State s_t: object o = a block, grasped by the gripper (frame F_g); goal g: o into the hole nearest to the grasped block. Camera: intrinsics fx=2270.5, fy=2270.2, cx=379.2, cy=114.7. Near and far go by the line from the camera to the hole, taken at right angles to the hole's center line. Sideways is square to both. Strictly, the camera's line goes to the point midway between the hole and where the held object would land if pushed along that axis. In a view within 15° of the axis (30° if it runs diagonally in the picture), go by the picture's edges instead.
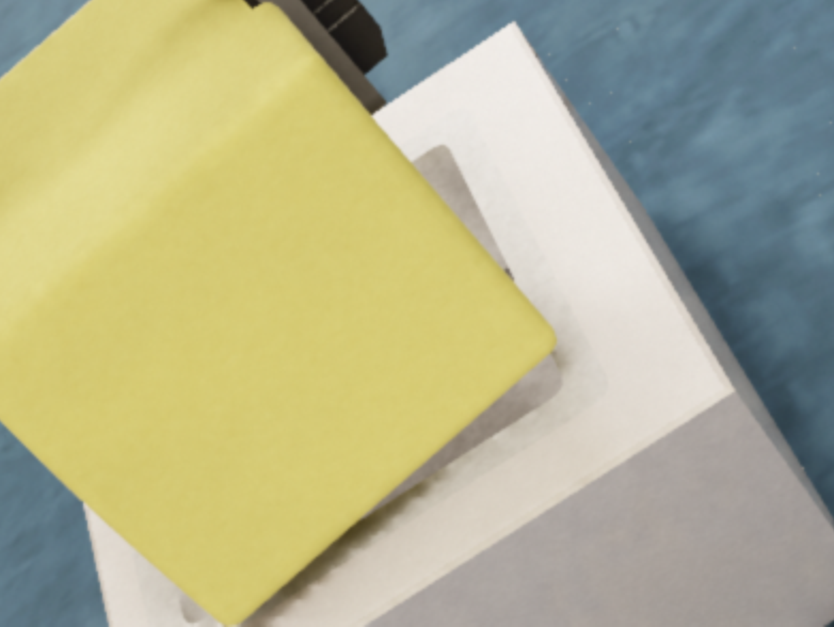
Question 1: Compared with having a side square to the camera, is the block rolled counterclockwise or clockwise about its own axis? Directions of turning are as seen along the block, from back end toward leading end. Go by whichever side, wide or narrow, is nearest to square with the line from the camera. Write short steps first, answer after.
Across its leading end, its midline runs from x=177, y=525 to x=483, y=254
Square to the camera, that would run from x=183, y=535 to x=475, y=246
So it's rolled about 6° clockwise
Final answer: clockwise
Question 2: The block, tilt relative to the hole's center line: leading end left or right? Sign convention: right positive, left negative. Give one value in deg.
2
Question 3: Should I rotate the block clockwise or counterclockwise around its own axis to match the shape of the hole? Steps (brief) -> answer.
Across its leading end, its midline runs from x=177, y=525 to x=483, y=254
Matched to the hole, that would run from x=170, y=505 to x=494, y=271
So it's rolled about 10° counterclockwise
Final answer: clockwise
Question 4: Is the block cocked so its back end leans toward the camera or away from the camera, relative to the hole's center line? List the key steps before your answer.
If it were straight, the block would be seen about 51° from end-on
It's seen about 56° from end-on
Its back end leans 56 - 51 = 5° away from the camera, so its leading end points toward the camera
Final answer: away
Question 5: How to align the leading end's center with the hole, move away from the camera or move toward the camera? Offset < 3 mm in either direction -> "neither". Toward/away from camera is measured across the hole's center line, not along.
away
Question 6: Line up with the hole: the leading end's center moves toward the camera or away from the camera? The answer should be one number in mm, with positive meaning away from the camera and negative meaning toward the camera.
11.4
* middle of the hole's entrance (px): x=324, y=369
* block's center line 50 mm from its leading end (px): x=150, y=205
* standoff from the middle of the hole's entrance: 4.9 mm
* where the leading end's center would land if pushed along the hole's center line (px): x=345, y=406
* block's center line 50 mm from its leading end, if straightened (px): x=169, y=207
